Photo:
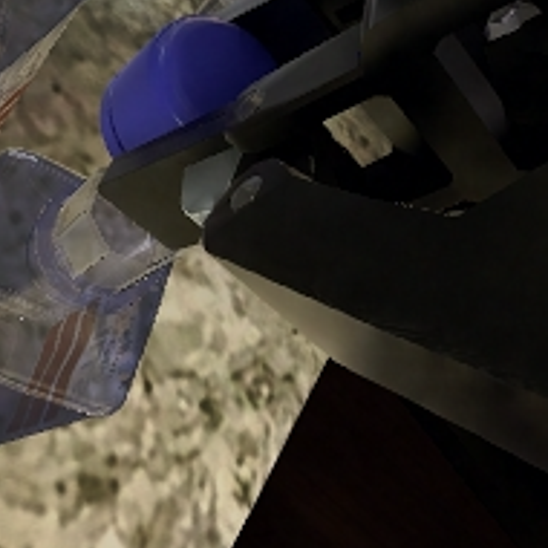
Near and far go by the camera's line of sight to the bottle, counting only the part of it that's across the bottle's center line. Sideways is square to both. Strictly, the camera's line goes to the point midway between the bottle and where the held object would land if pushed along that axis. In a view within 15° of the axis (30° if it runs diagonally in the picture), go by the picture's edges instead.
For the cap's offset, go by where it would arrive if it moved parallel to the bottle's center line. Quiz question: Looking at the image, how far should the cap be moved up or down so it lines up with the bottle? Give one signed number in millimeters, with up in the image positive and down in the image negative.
-9 mm
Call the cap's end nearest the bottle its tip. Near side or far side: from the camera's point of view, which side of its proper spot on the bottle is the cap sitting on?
Far side
